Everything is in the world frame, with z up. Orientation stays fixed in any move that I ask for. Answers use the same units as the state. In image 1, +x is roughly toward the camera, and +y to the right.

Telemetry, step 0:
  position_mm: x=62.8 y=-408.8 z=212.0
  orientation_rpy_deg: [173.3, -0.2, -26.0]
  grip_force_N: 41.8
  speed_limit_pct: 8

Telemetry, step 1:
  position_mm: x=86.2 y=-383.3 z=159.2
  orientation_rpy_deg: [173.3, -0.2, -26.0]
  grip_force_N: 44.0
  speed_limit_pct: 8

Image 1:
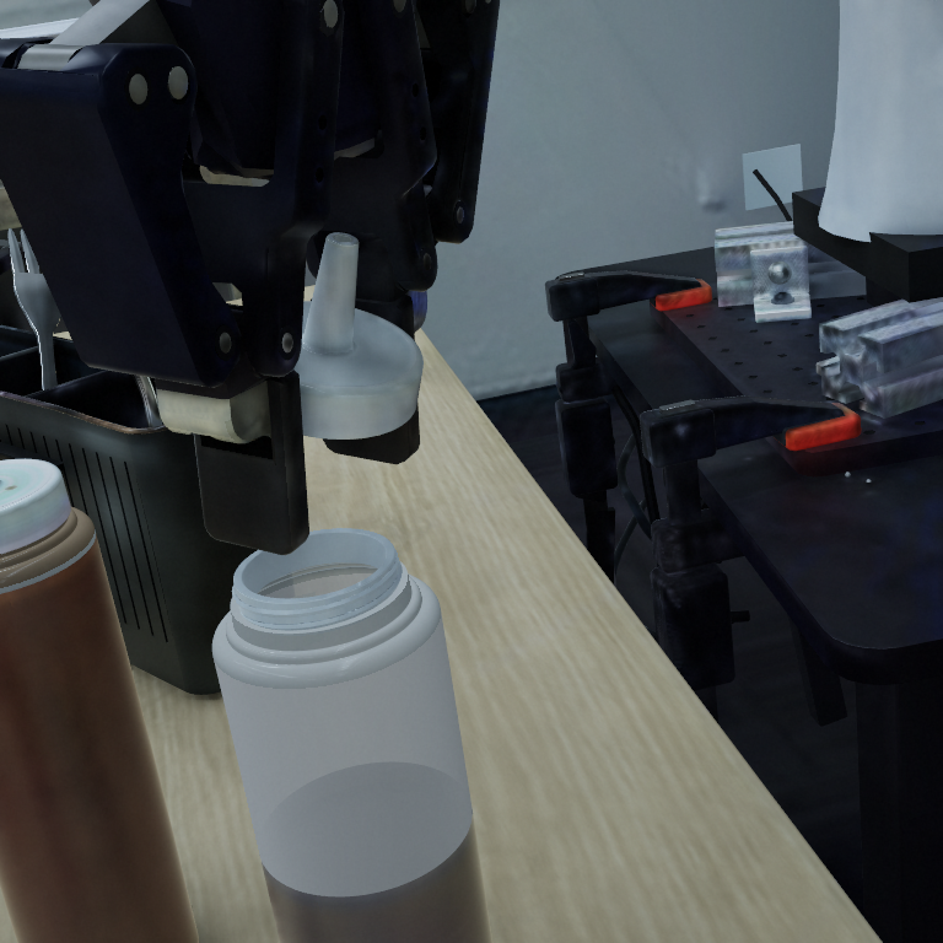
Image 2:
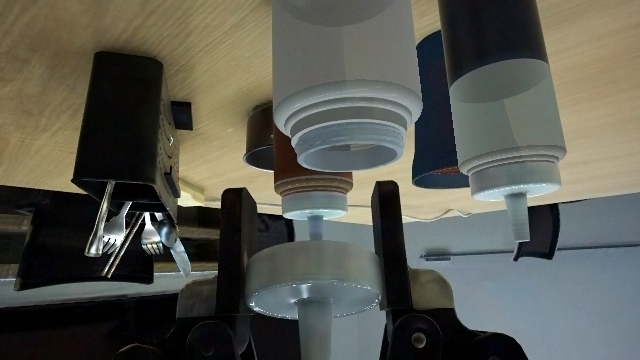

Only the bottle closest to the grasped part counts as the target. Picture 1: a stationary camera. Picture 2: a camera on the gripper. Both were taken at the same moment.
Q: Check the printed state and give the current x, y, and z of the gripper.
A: x=86.2 y=-383.3 z=159.2
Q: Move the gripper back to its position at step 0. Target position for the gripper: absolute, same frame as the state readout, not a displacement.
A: x=62.8 y=-408.8 z=212.0
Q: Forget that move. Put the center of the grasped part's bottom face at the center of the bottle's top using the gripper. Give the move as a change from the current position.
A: x=11.5 y=-6.1 z=-33.5
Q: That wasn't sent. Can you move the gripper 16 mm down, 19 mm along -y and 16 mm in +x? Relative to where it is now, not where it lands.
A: x=16.0 y=-19.0 z=-16.0
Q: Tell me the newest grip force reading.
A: 44.0 N
